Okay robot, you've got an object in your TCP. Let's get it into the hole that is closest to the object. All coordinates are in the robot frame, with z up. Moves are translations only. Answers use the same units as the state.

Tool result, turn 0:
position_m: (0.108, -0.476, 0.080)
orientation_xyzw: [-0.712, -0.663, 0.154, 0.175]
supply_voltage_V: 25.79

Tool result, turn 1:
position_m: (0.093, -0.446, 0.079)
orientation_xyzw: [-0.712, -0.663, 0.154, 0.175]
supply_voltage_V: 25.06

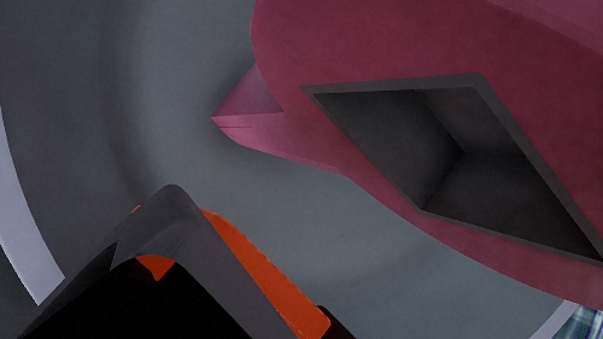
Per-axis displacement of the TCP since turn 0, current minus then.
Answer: (-0.015, 0.030, -0.001)

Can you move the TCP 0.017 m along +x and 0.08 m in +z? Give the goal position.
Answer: (0.110, -0.446, 0.159)
